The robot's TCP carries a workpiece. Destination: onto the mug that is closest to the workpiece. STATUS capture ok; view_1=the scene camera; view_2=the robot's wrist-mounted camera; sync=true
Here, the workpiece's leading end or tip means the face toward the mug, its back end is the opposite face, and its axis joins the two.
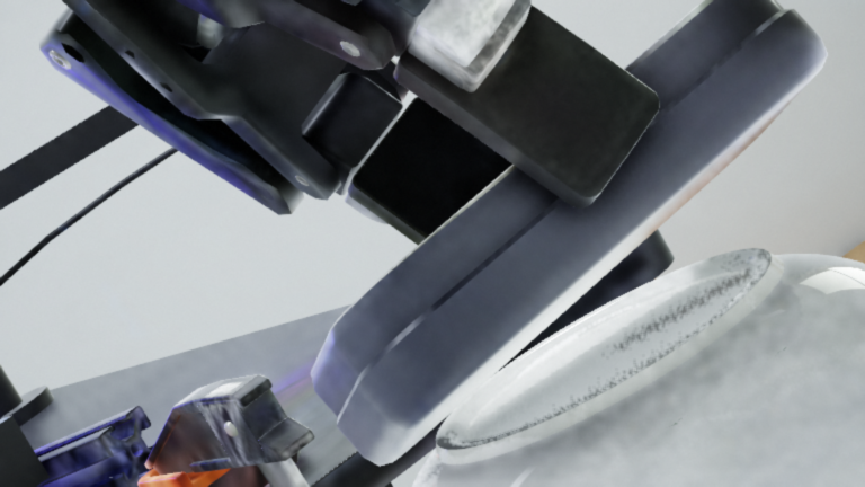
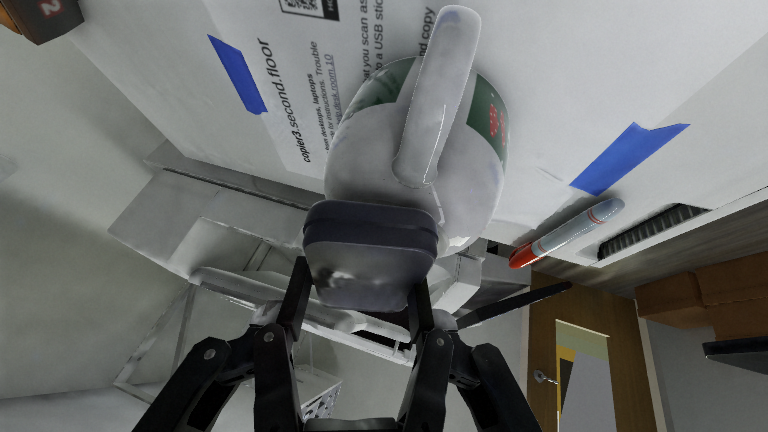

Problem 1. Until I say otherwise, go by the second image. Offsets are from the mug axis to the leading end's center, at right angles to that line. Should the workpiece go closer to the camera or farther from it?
Closer

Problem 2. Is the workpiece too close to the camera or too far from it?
Too far

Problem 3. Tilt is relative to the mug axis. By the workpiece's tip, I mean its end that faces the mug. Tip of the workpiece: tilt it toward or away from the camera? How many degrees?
Toward, 9°

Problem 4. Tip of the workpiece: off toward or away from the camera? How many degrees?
Away, 9°

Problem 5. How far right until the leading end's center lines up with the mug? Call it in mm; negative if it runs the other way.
9.6

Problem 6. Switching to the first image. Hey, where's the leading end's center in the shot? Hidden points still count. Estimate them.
x=604, y=268

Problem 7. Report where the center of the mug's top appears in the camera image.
x=601, y=346

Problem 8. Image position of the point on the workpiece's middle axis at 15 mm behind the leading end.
x=544, y=203

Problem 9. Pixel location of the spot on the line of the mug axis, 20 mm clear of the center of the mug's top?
x=545, y=247

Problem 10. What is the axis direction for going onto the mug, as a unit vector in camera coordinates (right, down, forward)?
[0.50, 0.86, 0.13]

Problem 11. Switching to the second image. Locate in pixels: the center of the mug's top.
x=391, y=236

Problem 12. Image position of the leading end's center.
x=368, y=253

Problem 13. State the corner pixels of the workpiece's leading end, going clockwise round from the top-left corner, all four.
x=306, y=194, x=444, y=207, x=402, y=285, x=323, y=280

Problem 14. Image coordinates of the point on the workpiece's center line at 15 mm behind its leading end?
x=367, y=277

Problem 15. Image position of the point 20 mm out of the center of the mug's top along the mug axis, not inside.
x=381, y=267

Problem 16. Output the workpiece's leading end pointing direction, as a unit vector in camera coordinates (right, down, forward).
[0.02, -0.81, 0.59]

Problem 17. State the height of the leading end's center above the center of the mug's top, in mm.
13.1

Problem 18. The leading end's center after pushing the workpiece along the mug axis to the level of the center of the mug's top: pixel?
x=375, y=234

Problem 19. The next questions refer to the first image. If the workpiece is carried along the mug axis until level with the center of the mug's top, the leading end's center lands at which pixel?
x=641, y=334

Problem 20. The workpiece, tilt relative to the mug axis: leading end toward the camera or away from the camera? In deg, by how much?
12° toward

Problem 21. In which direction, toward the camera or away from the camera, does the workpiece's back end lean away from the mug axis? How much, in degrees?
12° away

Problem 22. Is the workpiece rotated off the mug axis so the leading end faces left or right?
right

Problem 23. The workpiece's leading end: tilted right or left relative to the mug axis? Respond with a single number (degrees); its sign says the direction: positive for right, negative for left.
13
